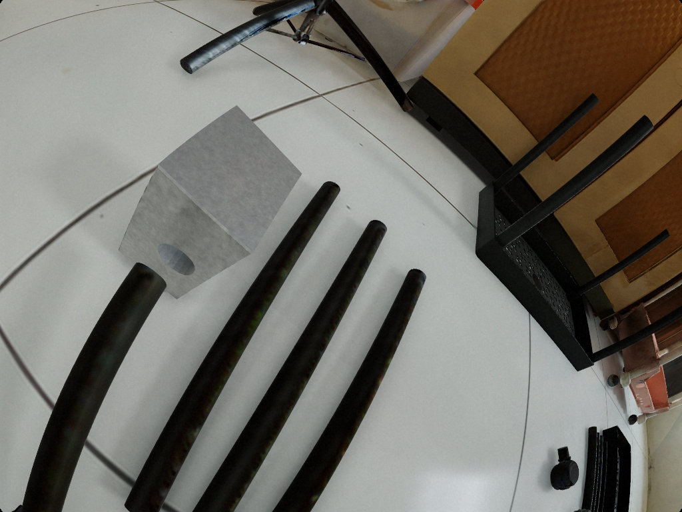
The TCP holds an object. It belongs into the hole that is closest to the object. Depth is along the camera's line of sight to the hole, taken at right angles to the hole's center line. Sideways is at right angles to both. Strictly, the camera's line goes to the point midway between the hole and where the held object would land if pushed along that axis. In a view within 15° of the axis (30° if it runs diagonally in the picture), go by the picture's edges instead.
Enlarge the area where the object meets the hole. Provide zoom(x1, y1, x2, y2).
zoom(20, 210, 240, 430)
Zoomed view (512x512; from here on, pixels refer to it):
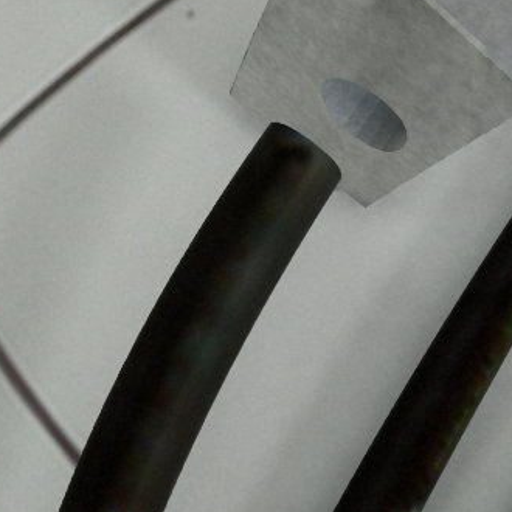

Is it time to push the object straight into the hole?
Not yet. Tilt the object's back end 5 degrees toward the viewer, pivoting on its leading end. Move the object 5 mm to the right and 4 mm away from the viewer. Then slide it straight in.
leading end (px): (306, 152)
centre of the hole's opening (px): (363, 116)
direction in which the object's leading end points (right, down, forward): [0.29, -0.75, 0.60]
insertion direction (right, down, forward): [0.23, -0.72, 0.66]
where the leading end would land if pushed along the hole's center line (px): (349, 93)
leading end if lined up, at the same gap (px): (323, 175)
